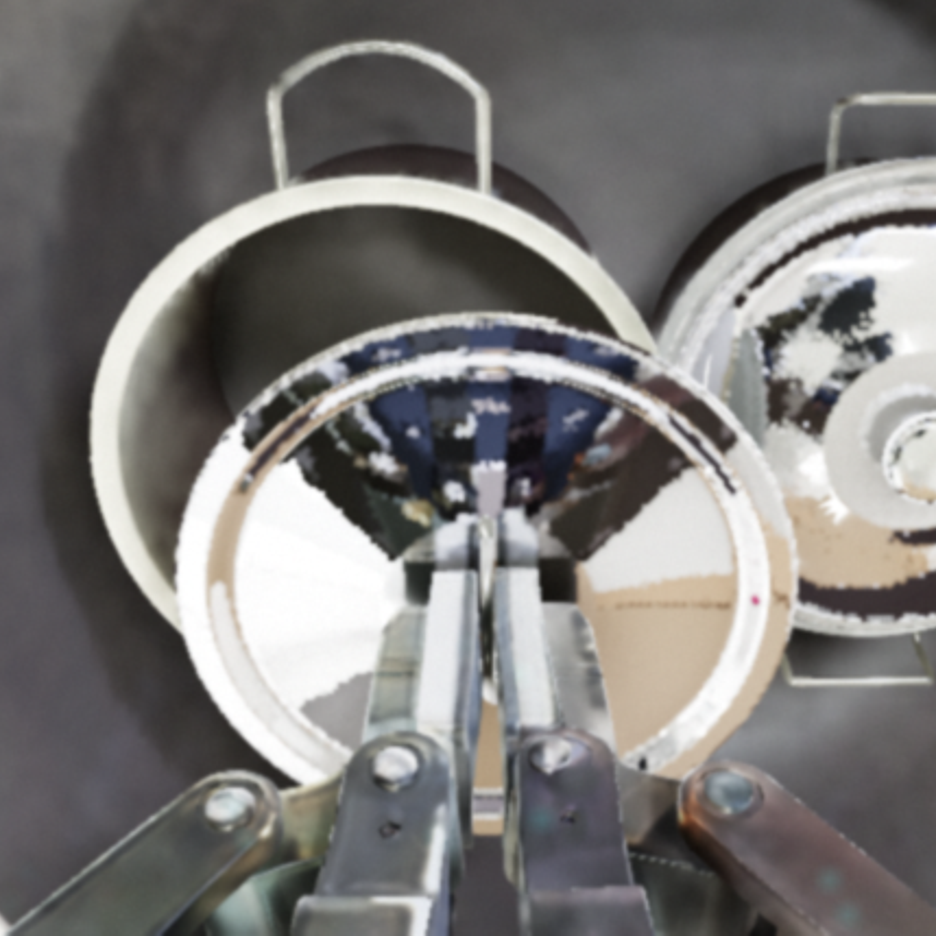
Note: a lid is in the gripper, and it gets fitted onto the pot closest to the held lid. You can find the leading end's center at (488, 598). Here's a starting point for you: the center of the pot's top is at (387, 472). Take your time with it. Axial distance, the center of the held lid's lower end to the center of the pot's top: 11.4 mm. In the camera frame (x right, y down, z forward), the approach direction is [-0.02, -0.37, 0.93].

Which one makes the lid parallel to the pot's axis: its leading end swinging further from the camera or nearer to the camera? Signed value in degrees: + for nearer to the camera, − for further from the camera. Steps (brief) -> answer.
Leading end at (488, 598)
10 mm back along its center line: (487, 636)
If it were straight, that would be at (488, 632)
The difference has a component of 4.2 px further from the camera
At about 5.52 px/mm, that's 4.2 / 5.52 = 0.8 mm
Its tail end leans asin(0.8 / 10) = 5° that way, so its leading end points nearer to the camera
Final answer: -5
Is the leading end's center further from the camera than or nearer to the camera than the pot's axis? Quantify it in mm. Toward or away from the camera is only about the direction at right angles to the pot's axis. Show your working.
Leading end at (488, 598), pot at (387, 472)
Gap along the axis ≈ 11.4 mm
Pushed straight on, it lands at (488, 564)
Its miss has a component of 81.7 px further from the camera
Scale that way ≈ 5.25 px/mm
Offset = 81.7 / 5.25 = 15.6 mm
Final answer: Further, 15.6 mm
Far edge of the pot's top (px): (367, 715)
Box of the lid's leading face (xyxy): [179, 311, 793, 822]
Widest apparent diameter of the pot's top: 593 px
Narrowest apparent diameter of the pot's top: 535 px
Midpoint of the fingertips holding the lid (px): (488, 616)
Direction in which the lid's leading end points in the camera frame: [-0.02, -0.44, 0.90]
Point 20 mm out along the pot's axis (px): (375, 527)
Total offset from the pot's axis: 24.4 mm
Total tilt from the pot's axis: 4°
